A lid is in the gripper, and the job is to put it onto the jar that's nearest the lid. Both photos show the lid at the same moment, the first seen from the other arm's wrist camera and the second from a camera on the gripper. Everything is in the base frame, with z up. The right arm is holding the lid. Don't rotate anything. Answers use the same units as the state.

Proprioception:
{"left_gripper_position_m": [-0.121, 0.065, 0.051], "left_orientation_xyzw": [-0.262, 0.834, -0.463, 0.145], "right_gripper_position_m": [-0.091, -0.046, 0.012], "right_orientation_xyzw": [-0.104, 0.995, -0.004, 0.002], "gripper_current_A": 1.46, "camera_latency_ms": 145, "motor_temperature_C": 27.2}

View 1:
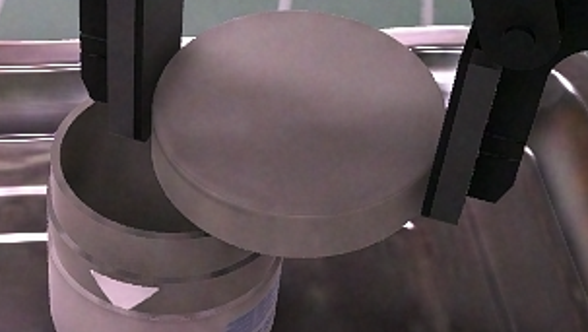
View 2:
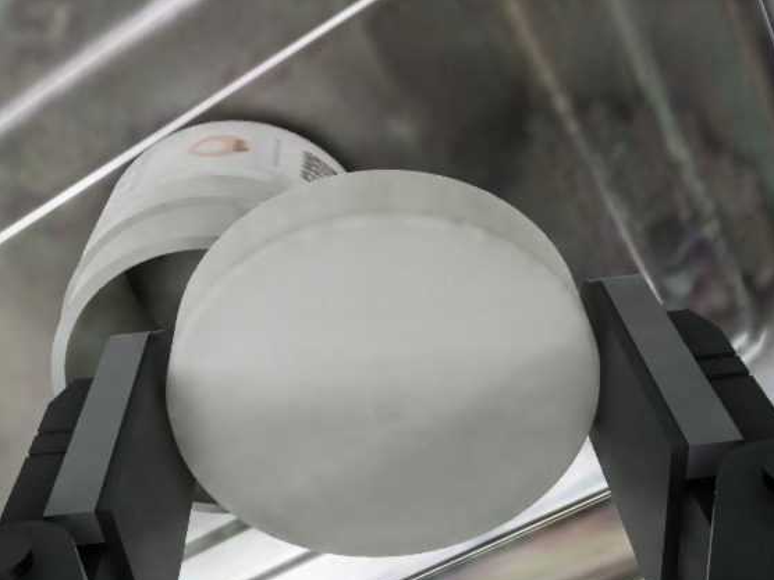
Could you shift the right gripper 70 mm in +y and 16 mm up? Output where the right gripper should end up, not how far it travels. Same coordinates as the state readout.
[-0.091, 0.024, 0.028]
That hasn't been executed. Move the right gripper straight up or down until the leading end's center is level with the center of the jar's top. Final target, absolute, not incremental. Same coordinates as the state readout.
[-0.091, -0.046, 0.007]
